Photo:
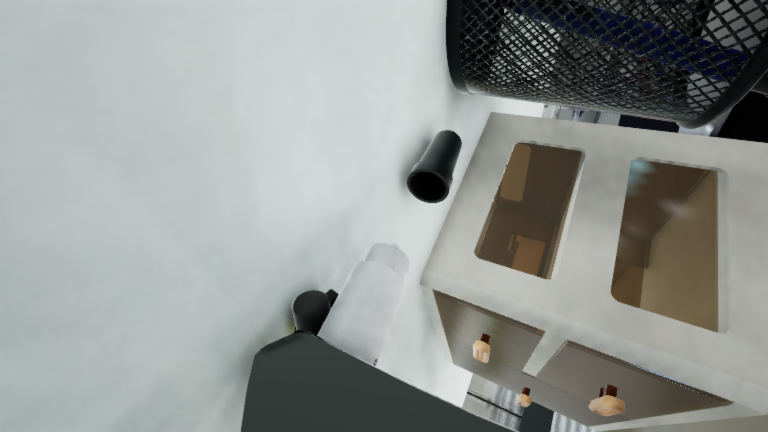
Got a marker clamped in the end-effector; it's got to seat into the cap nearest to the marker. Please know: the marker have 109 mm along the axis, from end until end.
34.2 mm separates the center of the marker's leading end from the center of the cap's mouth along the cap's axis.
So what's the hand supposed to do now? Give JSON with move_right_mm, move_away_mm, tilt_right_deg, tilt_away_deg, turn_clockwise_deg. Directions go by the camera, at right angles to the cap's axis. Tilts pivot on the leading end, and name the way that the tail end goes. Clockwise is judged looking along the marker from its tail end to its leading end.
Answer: {"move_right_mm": 1.7, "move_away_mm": 4.4, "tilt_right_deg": -1, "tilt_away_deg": 0, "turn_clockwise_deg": 0}
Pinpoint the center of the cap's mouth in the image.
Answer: (427, 186)
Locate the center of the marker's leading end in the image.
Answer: (395, 245)
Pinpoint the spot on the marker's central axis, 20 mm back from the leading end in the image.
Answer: (369, 301)
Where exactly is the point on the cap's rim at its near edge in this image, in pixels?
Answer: (433, 173)
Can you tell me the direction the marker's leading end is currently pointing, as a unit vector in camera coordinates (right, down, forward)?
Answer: [0.36, -0.68, 0.64]
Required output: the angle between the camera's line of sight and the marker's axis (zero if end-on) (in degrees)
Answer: 54
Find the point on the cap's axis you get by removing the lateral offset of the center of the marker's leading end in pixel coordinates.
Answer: (396, 254)
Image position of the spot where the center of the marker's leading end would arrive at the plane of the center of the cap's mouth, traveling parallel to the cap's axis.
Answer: (427, 176)
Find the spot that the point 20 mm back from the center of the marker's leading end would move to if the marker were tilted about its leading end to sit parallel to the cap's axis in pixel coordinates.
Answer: (368, 301)
